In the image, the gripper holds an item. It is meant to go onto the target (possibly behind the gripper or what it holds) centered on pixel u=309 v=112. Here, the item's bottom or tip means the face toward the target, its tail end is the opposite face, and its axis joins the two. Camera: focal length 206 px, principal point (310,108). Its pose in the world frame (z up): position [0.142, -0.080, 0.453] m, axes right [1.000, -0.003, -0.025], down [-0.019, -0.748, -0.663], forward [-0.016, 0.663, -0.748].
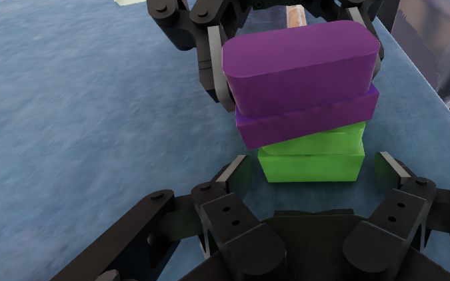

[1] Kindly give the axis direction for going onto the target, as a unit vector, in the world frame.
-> [0.00, 0.00, -1.00]

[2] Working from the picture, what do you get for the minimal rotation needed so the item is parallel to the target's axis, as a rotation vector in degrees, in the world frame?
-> [1, 0, 0]

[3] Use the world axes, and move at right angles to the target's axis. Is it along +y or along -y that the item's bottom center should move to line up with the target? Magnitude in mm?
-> +y, 2 mm

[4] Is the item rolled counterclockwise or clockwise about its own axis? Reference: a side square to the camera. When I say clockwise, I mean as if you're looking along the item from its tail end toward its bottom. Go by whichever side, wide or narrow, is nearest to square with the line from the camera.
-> counterclockwise

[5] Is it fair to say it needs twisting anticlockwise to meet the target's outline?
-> No

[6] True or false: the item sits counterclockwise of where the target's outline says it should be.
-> True.

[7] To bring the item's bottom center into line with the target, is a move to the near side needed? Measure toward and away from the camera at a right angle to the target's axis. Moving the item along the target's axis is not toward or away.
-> no

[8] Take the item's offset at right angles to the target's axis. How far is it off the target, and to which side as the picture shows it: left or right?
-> 2 mm to the left

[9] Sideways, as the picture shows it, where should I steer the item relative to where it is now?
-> Further right
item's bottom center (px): (305,112)
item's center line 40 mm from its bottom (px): (301,45)
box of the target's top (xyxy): [253, 93, 366, 134]
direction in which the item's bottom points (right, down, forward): [0.02, 0.68, 0.73]
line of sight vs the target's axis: 41°
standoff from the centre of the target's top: 3 mm
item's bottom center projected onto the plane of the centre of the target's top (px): (305,115)
